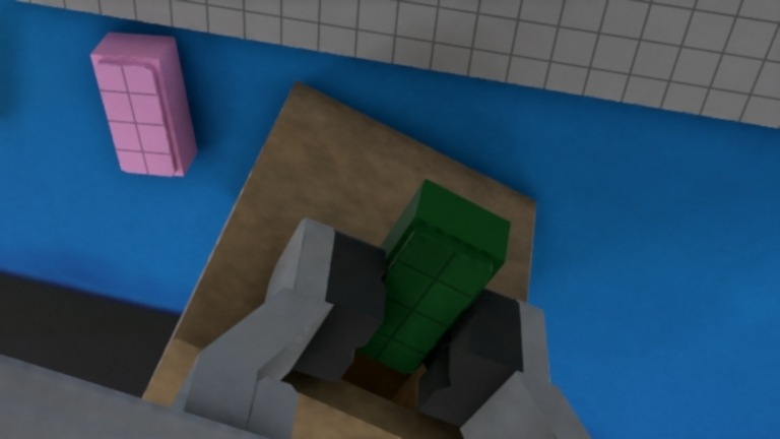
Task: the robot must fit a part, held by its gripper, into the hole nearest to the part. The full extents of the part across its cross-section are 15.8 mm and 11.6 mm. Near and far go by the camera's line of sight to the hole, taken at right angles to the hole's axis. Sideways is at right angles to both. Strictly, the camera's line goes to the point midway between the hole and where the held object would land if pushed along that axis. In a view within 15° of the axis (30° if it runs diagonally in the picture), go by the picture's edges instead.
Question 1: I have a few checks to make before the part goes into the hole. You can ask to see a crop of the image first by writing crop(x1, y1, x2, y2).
crop(260, 169, 530, 439)
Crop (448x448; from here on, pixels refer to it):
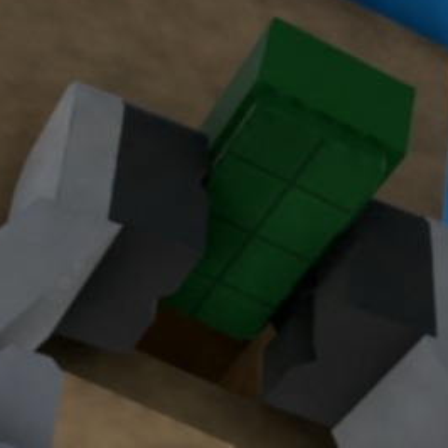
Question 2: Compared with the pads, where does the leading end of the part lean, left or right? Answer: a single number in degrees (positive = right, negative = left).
0.1
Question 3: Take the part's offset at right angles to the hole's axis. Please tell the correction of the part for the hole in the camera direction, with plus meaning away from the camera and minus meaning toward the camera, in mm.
-0.7 mm
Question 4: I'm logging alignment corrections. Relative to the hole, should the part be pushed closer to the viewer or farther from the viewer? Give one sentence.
It should be pushed closer to the viewer.
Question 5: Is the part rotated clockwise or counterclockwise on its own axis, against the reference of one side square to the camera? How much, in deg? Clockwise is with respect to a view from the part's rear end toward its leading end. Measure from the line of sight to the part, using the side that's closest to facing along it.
15.7° counterclockwise
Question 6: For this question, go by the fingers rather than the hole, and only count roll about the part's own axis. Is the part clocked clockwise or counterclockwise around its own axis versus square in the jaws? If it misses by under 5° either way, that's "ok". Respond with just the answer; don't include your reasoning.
Clockwise
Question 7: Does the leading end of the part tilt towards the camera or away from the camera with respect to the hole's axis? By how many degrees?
1.6° towards
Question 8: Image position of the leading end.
x=194, y=284
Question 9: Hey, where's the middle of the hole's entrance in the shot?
x=198, y=317
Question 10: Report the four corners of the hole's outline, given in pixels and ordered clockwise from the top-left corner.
x=133, y=230, x=286, y=301, x=266, y=407, x=102, y=334
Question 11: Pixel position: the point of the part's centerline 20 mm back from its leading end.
x=281, y=168
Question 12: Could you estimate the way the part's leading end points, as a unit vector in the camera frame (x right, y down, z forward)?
[-0.43, 0.65, 0.63]
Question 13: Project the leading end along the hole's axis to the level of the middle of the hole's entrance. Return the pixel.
x=183, y=299
